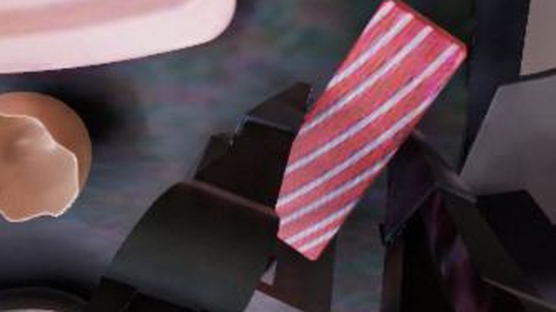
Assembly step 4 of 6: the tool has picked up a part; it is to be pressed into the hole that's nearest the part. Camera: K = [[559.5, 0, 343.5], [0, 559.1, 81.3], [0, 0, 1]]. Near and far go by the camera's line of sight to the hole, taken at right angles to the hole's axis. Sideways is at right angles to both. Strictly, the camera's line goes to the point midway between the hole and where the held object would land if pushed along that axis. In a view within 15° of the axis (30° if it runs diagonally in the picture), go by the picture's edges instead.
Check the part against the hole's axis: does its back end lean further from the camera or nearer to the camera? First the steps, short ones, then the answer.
If it were straight, the part would be seen about 49° from end-on
It's seen about 57° from end-on
Its back end leans 57 - 49 = 8° further from the camera, so its leading end points nearer to the camera
Answer: Further
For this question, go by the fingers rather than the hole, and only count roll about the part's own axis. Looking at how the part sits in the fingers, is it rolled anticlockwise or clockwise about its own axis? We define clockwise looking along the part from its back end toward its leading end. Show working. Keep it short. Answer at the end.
Across its leading end, its midline runs from (248, 206) to (317, 254)
Square in the fingers, that would run from (245, 213) to (319, 246)
So it's rolled about 18° clockwise
Answer: Clockwise
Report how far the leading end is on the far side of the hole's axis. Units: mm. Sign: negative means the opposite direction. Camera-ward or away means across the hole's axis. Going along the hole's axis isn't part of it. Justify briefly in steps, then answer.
Leading end at (283, 230), hole at (237, 253)
Gap along the axis ≈ 12.6 mm
Pushed straight in, it lands at (262, 255)
Its miss has a component of 14.6 px further from the camera
Scale that way ≈ 2.46 px/mm
Offset = 14.6 / 2.46 = 5.9 mm
Answer: +5.9
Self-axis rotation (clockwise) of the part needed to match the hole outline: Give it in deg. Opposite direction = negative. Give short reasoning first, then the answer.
Across its leading end, its midline runs from (248, 206) to (317, 254)
Matched to the hole, that would run from (246, 211) to (319, 247)
So it's rolled about 15° clockwise
Answer: -15
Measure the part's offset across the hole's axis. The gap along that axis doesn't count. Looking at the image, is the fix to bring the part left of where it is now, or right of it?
The fix is to bring it left.
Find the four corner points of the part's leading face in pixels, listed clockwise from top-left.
(254, 198), (321, 245), (313, 263), (242, 213)
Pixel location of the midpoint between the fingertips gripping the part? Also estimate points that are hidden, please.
(349, 124)
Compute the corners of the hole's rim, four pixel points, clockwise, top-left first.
(203, 222), (277, 257), (272, 285), (193, 248)
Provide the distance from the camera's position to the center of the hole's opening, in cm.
17.6 cm
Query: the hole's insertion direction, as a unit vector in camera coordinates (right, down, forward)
[-0.54, 0.73, 0.43]
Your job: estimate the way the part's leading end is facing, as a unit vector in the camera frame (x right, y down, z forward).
[-0.53, 0.80, 0.29]
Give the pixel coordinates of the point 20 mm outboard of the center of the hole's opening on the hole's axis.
(270, 211)
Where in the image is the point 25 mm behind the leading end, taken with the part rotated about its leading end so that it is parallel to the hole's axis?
(328, 174)
